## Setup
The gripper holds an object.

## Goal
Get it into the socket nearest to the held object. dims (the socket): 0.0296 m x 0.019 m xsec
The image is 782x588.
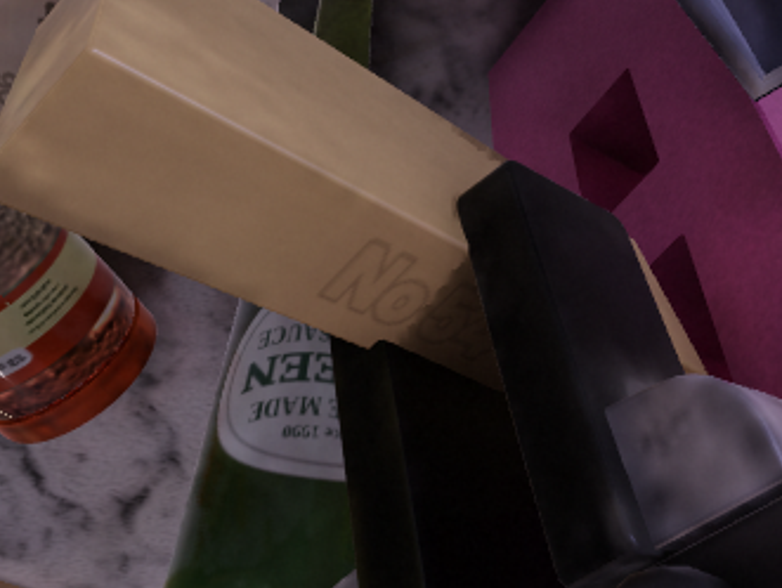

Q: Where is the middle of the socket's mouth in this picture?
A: x=662, y=351
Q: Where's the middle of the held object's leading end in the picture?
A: x=630, y=337
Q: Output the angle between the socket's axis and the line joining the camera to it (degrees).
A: 52°
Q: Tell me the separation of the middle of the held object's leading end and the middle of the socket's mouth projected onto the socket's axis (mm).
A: 5.6 mm
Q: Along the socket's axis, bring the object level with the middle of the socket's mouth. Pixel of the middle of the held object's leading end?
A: x=662, y=351
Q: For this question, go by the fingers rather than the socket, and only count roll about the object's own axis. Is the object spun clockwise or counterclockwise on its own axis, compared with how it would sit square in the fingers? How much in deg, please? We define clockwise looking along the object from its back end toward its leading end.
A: Counterclockwise, 9°
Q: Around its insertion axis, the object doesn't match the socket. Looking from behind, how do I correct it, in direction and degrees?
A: Clockwise by 8°
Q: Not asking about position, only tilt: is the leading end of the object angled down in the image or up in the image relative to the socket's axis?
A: Down
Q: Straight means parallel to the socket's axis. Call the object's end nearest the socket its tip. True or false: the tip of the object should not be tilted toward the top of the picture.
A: False
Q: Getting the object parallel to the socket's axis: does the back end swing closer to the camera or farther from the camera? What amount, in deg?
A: Farther, 11°
